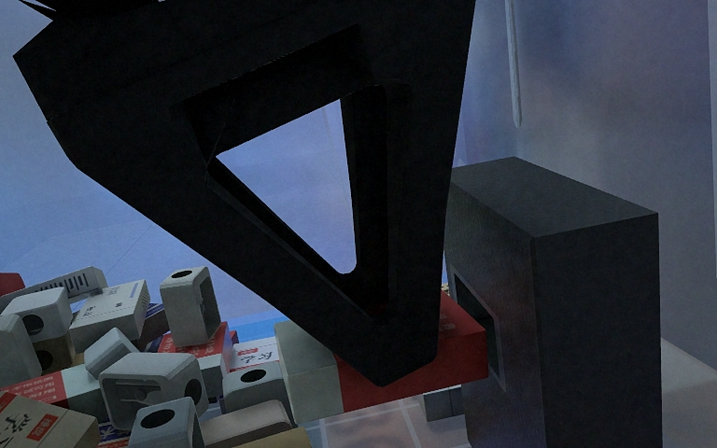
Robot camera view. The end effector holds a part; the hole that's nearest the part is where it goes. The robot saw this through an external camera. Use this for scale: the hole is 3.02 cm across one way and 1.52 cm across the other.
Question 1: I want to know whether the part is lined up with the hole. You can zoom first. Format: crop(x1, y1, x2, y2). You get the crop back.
crop(240, 108, 580, 448)
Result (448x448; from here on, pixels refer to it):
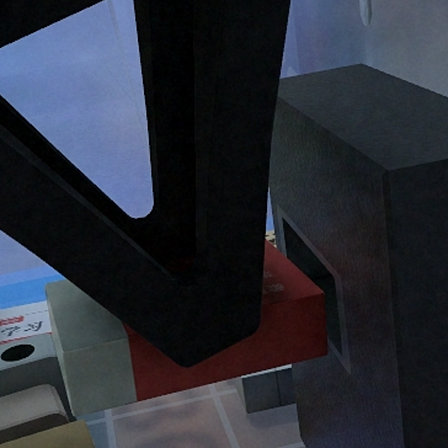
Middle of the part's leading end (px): [295, 291]
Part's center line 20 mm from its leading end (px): [190, 315]
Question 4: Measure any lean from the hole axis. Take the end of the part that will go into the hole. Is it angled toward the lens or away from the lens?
Away from the lens
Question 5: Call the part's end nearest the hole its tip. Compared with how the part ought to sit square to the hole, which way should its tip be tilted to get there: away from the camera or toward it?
Toward it
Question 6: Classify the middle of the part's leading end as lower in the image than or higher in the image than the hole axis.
Lower
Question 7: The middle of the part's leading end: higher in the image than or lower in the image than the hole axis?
Lower
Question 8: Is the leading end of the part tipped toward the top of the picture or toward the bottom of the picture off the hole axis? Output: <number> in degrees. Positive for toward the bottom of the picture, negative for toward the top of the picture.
-1
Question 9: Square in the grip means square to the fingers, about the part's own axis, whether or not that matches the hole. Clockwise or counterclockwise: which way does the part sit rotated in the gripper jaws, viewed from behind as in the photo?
Clockwise
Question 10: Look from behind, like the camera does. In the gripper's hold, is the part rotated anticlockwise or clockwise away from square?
It's rotated clockwise by 2 degrees.
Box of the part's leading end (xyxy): [265, 235, 330, 356]
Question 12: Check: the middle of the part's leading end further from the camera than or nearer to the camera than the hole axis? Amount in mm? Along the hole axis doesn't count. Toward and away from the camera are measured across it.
2.0 mm nearer
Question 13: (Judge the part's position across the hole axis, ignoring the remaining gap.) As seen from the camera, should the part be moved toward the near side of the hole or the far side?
far
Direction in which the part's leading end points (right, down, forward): [0.96, -0.17, 0.20]
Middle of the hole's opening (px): [309, 280]
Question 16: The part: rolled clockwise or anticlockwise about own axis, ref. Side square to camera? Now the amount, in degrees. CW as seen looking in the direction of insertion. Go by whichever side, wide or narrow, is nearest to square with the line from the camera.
28° clockwise
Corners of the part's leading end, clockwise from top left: [265, 235], [326, 291], [330, 356], [269, 291]
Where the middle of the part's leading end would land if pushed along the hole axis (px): [314, 287]
